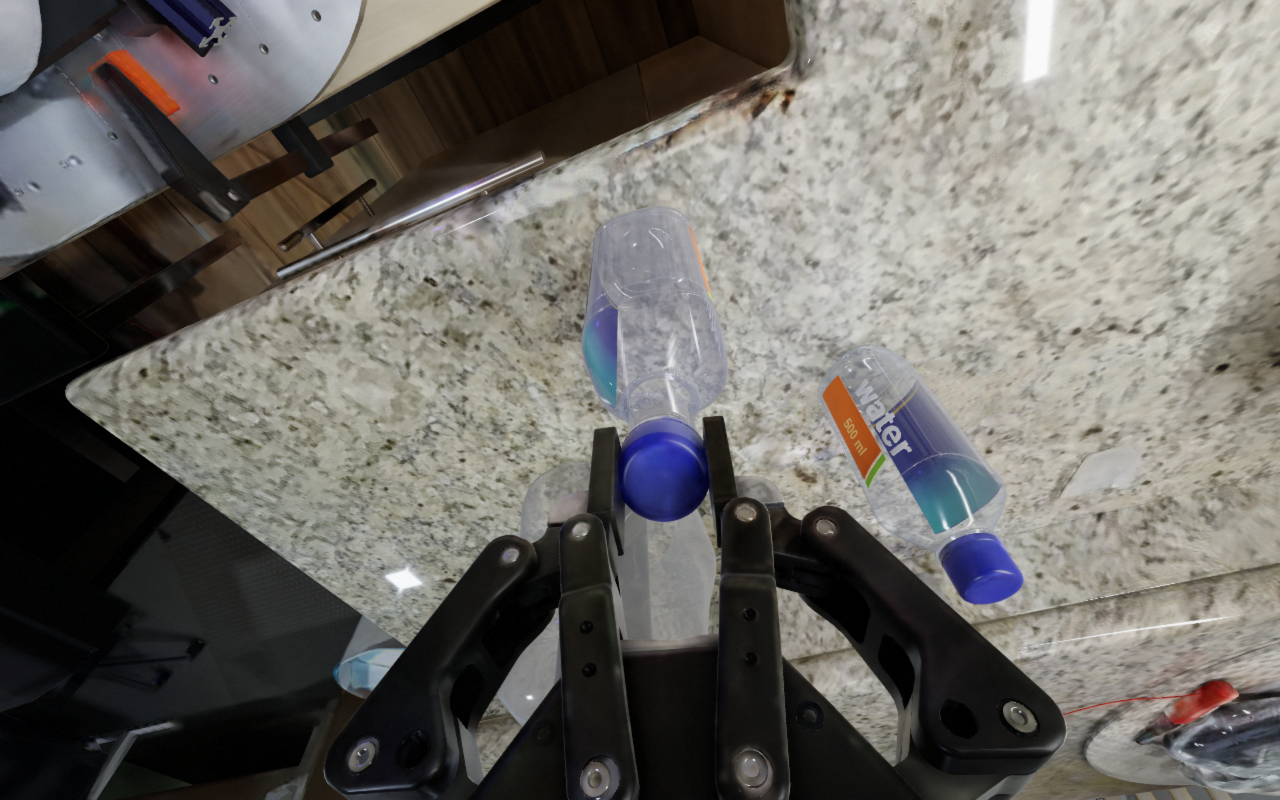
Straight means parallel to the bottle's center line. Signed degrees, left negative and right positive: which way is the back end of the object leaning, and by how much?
-2°

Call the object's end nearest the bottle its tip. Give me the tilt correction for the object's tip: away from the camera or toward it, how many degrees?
Toward the camera, 27°

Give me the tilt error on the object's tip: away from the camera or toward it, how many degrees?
Away from the camera, 27°
